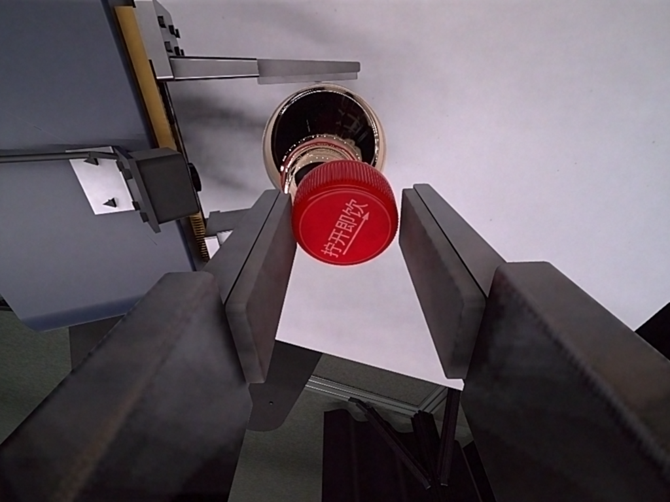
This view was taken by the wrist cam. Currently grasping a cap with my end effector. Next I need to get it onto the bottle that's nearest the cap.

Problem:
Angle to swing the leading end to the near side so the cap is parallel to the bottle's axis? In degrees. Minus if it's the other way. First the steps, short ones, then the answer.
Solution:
Leading end at x=343, y=205
10 mm back along its center line: x=344, y=225
If it were straight, that would be at x=345, y=218
The difference has a component of 6.8 px to the far side
At about 3.32 px/mm, that's 6.8 / 3.32 = 2.0 mm
Its back end leans asin(2.0 / 10) = 12° that way, so its leading end points to the near side
Final answer: -12
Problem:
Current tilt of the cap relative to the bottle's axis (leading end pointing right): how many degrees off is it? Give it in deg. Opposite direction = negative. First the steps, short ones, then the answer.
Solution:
Leading end at x=343, y=205
10 mm back along its center line: x=344, y=225
If it were straight, that would be at x=345, y=218
The difference has a component of 0.1 px left
At about 3.63 px/mm, that's 0.1 / 3.63 = 0.0 mm
Its back end leans asin(0.0 / 10) = 0° that way
Final answer: 0
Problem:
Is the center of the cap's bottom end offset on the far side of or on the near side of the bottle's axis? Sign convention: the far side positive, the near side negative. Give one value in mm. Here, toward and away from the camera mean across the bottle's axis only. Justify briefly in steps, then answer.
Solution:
Leading end at x=343, y=205, bottle at x=320, y=194
Gap along the axis ≈ 11.7 mm
Pushed straight on, it lands at x=342, y=192
Its miss has a component of 2.4 px to the near side
Scale that way ≈ 2.86 px/mm
Offset = 2.4 / 2.86 = 0.8 mm
Final answer: -0.8
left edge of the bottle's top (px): x=283, y=194
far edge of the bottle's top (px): x=321, y=228
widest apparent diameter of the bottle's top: 75 px
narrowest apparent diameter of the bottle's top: 71 px
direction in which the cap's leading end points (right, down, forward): [0.00, -0.67, 0.75]
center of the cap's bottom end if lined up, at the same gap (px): x=319, y=207
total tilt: 12°
